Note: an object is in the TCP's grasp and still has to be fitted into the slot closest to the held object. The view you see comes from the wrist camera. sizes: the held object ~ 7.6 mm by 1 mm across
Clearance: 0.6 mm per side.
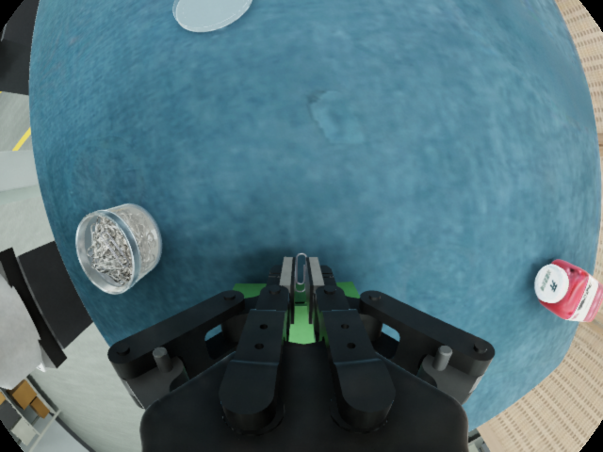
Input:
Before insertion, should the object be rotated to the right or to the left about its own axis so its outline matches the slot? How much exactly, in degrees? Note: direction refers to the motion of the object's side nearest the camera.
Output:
Unclear from this view: probably between 5° left and 33° right. I'd look again from closer, or from another side.
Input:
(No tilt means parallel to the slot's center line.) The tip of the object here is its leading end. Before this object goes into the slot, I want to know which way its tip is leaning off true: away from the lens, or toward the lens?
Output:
Away from the lens
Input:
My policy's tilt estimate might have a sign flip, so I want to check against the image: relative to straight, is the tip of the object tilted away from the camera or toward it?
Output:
The tip is tilted away from the camera.
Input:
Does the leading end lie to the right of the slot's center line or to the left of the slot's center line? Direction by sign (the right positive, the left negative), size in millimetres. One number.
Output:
-1
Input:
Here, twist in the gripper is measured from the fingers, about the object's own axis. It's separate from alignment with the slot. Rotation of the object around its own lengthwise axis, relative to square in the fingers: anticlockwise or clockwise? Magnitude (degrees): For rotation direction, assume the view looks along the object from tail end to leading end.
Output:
Unclear from this view: somewhere between 16° clockwise and 22° anticlockwise. A closer look or another angle would help.
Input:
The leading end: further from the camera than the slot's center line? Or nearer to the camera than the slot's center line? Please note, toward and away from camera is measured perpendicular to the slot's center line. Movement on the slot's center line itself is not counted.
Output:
further
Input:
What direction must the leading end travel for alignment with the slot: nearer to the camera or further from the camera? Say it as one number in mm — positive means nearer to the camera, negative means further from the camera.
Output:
5
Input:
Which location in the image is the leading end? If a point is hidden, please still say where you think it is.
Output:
(300, 292)
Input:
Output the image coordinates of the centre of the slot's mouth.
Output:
(301, 302)
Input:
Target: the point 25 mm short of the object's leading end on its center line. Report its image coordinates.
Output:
(300, 258)
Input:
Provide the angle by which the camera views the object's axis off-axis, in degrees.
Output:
51°
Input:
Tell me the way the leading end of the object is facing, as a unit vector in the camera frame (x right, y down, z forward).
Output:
[-0.02, 0.91, 0.41]
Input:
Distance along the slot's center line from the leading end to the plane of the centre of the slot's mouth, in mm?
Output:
5 mm
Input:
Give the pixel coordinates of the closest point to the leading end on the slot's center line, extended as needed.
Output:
(301, 295)
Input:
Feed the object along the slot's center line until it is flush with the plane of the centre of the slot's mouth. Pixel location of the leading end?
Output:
(300, 298)
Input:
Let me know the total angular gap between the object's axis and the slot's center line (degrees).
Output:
11°
